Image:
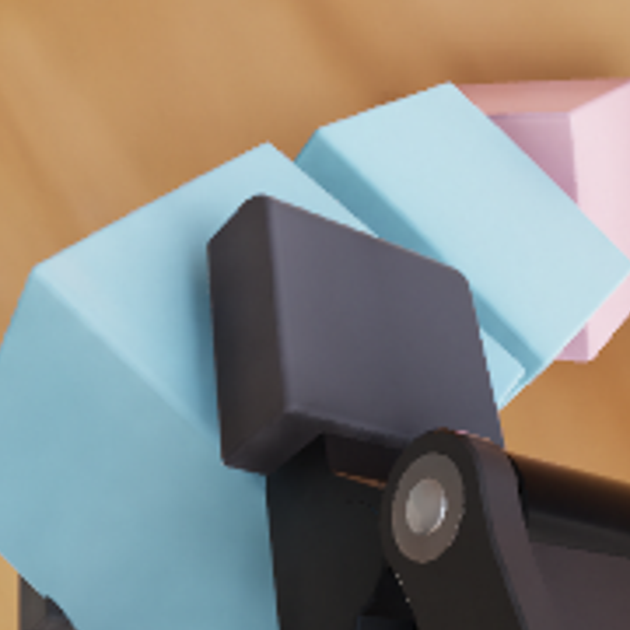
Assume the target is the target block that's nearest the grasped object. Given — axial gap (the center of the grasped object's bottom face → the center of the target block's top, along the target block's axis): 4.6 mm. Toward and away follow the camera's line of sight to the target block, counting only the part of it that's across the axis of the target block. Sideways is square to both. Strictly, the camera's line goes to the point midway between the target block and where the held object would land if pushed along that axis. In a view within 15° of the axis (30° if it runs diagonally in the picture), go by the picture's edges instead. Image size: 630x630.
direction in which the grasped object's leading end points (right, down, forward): [0.50, -0.45, 0.74]
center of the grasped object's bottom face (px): [316, 356]

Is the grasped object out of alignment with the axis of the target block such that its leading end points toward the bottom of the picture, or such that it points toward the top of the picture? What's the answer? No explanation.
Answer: up

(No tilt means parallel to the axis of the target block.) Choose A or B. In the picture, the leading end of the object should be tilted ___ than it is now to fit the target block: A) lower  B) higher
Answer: A

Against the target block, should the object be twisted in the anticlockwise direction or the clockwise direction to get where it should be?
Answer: clockwise

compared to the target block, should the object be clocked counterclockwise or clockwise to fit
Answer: clockwise

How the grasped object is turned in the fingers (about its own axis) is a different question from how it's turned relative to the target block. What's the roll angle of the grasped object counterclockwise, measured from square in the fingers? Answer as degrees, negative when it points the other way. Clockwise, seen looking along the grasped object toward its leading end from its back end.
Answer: 8
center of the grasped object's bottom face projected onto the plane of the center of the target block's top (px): [340, 339]

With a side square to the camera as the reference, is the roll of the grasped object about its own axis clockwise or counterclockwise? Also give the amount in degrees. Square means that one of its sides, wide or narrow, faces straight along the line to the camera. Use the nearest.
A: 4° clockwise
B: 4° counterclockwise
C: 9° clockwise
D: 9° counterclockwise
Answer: D
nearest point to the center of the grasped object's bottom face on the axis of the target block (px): [317, 360]
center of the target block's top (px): [342, 343]
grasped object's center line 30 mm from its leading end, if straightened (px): [104, 505]
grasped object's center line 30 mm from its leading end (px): [115, 532]
